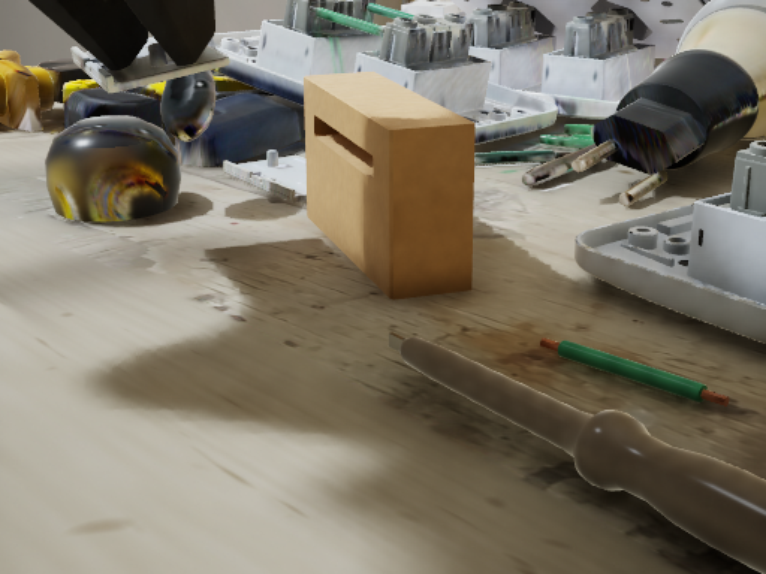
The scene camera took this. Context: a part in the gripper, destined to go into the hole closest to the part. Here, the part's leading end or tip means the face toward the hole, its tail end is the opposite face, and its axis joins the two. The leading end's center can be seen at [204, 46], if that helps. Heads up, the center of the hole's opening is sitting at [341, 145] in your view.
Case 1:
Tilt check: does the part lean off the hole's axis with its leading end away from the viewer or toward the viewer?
away
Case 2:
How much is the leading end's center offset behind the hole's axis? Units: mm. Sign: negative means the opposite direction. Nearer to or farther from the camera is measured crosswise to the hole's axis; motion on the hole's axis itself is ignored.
5.5
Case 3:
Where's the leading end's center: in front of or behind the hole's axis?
behind
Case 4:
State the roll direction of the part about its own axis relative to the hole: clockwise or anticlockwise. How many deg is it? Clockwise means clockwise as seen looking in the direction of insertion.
0°
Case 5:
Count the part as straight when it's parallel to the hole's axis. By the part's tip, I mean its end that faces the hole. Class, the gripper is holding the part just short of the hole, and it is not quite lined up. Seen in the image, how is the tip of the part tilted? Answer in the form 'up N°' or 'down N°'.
up 9°
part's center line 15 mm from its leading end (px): [140, 60]
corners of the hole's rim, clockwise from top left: [313, 114], [373, 156], [373, 181], [314, 136]
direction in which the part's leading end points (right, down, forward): [0.91, -0.27, 0.31]
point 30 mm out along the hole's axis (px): [215, 155]
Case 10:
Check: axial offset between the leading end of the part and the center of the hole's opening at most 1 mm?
no
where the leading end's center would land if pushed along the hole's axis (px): [327, 39]
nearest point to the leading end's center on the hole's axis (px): [218, 155]
